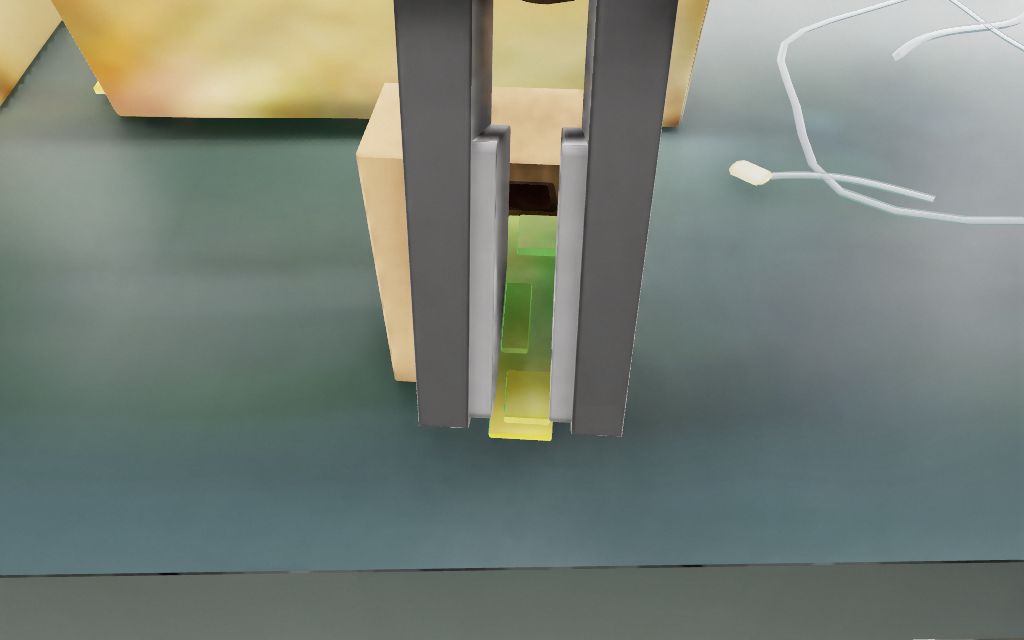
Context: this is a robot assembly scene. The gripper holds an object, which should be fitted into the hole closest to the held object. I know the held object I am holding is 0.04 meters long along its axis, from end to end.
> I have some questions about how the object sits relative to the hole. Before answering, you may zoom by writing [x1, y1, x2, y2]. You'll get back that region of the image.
[450, 160, 670, 380]
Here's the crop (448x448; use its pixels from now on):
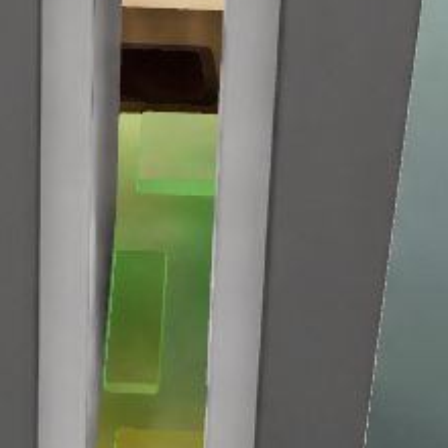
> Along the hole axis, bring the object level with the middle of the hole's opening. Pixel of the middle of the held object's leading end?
(172,101)
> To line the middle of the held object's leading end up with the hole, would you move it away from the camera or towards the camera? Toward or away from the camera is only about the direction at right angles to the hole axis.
Towards
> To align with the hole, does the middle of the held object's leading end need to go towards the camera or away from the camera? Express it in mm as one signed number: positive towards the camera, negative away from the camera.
2.5
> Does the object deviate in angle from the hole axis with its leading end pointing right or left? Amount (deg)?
Left, 1°
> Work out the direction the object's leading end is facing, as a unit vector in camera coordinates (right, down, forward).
[0.07, -0.83, 0.55]
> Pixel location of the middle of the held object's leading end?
(171,112)
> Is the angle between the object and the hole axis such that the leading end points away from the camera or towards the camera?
Towards
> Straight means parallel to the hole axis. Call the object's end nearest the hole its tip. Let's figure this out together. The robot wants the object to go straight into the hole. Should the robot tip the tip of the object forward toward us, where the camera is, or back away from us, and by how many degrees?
Back away from us, 12 degrees.
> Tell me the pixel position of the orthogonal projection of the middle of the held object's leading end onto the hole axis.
(141,84)
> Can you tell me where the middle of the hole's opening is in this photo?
(143,73)
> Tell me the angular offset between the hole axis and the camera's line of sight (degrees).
36°
